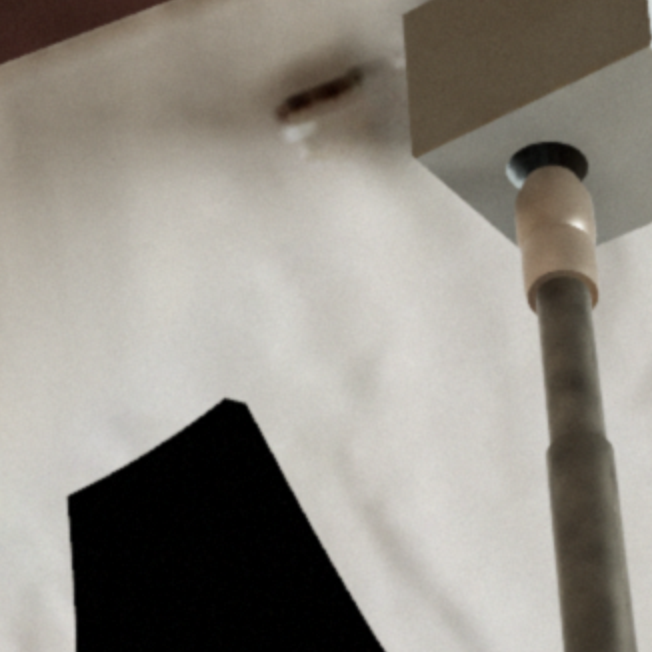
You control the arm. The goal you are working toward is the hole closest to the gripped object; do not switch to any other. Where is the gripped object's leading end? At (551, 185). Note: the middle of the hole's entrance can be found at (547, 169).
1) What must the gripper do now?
Tilt the gripped object's tail end 13.1° away from the viewer, pivoting on its leading end. Then push it straight in.

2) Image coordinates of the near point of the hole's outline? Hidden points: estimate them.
(544, 141)

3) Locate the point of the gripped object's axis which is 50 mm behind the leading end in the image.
(575, 414)

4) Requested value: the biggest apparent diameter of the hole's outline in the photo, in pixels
81 px

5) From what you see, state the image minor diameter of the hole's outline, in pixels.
53 px

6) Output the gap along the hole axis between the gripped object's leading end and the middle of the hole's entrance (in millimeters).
2.9 mm

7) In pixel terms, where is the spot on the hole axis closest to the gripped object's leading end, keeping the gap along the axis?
(549, 184)

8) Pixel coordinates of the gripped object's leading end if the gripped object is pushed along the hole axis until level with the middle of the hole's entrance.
(549, 170)

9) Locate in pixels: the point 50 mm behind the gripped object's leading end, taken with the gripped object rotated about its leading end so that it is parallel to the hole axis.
(577, 455)
